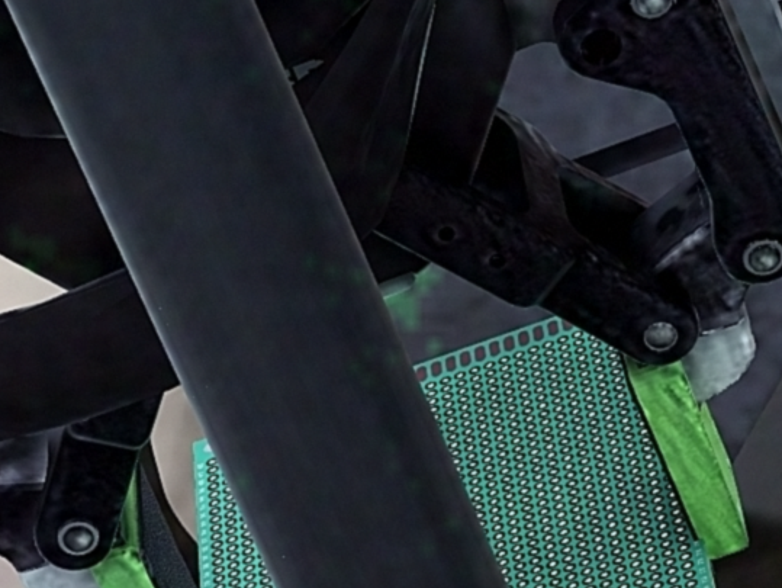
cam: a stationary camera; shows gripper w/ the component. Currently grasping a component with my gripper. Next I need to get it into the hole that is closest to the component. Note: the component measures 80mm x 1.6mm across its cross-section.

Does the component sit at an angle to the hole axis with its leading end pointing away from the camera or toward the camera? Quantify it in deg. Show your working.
If it were straight, the component would be seen about 31° from end-on
It's seen about 30° from end-on
Its tail end leans 31 - 30 = 1° toward the camera, so its leading end points away from the camera
=> away, 1°
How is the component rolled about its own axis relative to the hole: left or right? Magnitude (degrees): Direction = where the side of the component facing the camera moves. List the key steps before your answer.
Across its leading end, its midline runs from (194, 446) to (650, 287)
Matched to the hole, that would run from (195, 447) to (650, 286)
So it's rolled about 0°
=> 0°
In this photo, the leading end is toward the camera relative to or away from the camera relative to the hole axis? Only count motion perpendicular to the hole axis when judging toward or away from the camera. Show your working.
Leading end at (421, 367), hole at (499, 201)
Gap along the axis ≈ 66.7 mm
Pushed straight in, it lands at (391, 173)
Its miss has a component of 46.2 px toward the camera
Scale that way ≈ 4.98 px/mm
Offset = 46.2 / 4.98 = 9.3 mm
=> toward
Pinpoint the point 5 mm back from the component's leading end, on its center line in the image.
(423, 382)
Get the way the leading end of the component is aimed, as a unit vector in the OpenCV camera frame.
[-0.08, -0.46, 0.89]
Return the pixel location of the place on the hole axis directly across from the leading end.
(536, 396)
